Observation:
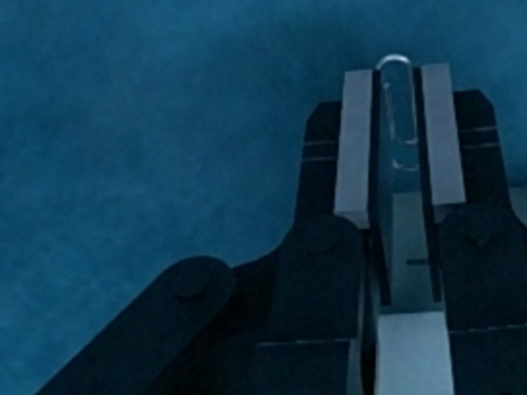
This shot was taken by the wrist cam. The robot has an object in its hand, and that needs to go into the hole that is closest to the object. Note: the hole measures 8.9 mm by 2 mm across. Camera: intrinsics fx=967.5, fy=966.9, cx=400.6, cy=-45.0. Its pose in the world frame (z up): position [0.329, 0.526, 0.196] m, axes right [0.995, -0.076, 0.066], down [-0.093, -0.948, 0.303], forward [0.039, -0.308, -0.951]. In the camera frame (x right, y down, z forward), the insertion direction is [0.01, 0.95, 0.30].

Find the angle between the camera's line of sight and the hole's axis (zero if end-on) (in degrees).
55
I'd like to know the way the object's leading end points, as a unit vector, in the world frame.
[0.04, -0.97, -0.22]
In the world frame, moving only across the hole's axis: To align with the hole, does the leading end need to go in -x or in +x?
+x
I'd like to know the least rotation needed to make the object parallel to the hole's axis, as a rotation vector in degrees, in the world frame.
[-13, 1, -6]
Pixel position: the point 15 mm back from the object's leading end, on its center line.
(402, 111)
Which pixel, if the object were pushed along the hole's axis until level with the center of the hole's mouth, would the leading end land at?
(411, 262)
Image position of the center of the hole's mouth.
(427, 261)
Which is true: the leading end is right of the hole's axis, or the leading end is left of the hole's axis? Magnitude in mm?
3.4 mm left
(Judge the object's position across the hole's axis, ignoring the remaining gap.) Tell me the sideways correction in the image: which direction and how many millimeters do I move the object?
Right, 3.4 mm
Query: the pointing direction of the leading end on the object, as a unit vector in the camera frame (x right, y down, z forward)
[0.10, 0.85, 0.51]
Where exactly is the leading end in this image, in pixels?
(409, 170)
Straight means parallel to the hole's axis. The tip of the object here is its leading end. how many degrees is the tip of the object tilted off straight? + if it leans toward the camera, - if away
-13°
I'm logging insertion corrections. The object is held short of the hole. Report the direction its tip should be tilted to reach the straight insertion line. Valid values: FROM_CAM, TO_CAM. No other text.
TO_CAM
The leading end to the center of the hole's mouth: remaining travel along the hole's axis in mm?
21.2 mm
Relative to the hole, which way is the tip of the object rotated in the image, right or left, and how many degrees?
Right, 5 degrees
